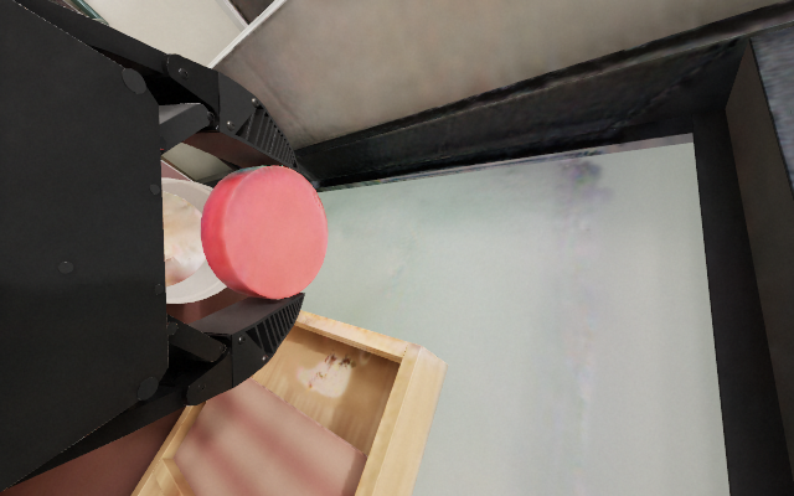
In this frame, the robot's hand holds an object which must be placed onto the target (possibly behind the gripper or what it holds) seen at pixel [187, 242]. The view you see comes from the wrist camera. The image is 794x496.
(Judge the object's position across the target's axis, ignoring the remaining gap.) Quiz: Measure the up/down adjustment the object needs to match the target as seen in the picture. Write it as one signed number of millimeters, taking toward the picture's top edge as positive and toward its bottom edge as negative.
-6.5 mm

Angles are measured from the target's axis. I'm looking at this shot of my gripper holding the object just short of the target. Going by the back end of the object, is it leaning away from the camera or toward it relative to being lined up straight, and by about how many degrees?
Away from the camera, 14°

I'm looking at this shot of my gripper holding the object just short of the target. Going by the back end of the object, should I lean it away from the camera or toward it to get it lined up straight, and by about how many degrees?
Toward the camera, 14°

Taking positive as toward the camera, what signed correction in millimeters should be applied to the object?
+31.6 mm

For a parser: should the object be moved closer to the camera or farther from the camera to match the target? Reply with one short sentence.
It should be moved closer to the camera.

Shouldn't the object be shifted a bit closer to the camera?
Yes
